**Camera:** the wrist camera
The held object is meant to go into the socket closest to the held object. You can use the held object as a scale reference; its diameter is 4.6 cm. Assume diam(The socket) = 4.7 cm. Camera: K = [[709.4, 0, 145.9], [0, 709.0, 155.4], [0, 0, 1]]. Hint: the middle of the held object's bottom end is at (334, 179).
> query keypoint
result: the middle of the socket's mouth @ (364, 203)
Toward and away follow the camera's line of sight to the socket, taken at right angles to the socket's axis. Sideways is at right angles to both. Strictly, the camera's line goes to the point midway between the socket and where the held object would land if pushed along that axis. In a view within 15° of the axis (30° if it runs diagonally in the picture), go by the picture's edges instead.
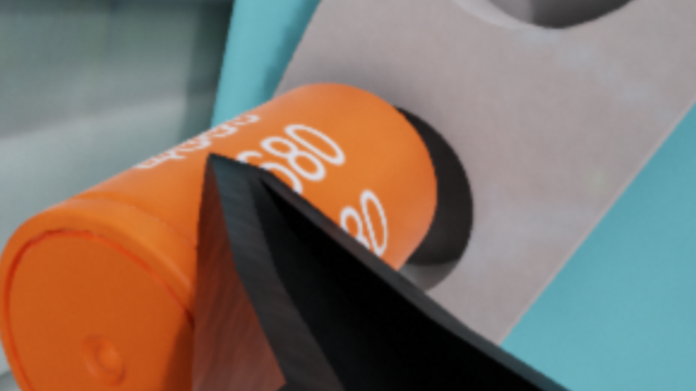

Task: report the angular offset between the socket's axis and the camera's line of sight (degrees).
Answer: 25°

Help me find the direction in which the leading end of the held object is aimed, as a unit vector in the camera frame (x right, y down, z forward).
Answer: [0.60, -0.29, 0.75]

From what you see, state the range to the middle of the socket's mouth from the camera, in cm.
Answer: 17.2 cm

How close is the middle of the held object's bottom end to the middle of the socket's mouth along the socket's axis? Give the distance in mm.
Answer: 3.5 mm

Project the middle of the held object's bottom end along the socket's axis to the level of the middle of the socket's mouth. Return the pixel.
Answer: (340, 177)

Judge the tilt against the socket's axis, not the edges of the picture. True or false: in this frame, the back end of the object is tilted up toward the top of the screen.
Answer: False

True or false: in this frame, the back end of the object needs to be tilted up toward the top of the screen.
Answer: True

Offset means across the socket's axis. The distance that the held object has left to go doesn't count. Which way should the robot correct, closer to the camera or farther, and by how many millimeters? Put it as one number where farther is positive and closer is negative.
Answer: -2.4 mm

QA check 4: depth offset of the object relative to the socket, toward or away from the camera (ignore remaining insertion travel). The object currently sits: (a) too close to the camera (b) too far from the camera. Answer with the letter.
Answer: b

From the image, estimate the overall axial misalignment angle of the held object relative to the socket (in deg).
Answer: 8°
